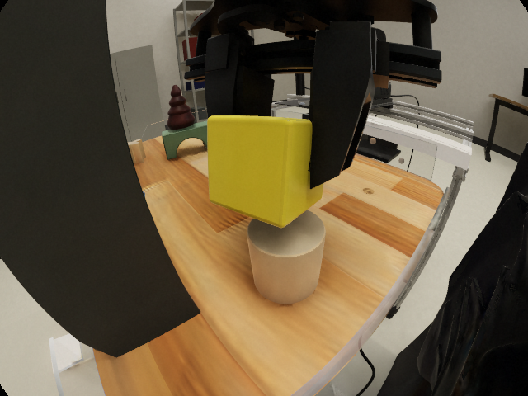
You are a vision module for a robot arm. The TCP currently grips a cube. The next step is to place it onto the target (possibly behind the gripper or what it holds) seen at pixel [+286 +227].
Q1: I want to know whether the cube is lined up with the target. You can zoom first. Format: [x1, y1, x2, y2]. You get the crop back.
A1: [170, 40, 430, 300]
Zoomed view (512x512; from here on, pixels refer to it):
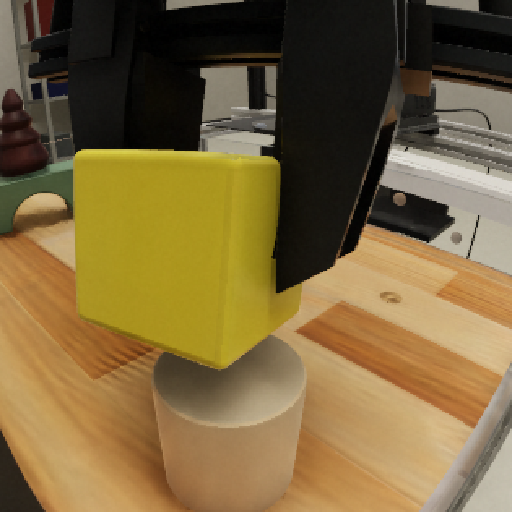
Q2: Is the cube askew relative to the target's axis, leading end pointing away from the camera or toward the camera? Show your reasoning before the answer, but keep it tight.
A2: If it were straight, the cube would be seen about 57° from end-on
It's seen about 68° from end-on
Its upper end leans 68 - 57 = 11° away from the camera, so its leading end points toward the camera
Final answer: Toward
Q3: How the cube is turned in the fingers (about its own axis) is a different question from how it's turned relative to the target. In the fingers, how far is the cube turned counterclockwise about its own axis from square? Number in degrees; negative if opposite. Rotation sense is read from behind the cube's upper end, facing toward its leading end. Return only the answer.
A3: -5
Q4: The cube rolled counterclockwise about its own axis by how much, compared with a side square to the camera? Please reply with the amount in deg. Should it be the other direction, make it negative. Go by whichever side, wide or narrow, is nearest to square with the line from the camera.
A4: -33
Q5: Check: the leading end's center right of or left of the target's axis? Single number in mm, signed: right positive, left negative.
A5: -5.9
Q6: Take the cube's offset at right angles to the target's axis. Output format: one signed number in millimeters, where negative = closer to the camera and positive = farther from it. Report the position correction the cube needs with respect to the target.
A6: -3.0
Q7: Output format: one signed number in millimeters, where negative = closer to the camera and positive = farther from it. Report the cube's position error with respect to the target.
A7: 3.0
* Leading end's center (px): [193, 318]
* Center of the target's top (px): [228, 368]
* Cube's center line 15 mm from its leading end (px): [198, 234]
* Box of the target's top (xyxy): [151, 324, 307, 425]
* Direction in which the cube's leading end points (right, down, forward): [-0.04, 0.93, 0.36]
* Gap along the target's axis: 9.4 mm
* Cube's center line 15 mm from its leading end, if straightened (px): [188, 239]
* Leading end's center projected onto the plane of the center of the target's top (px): [196, 359]
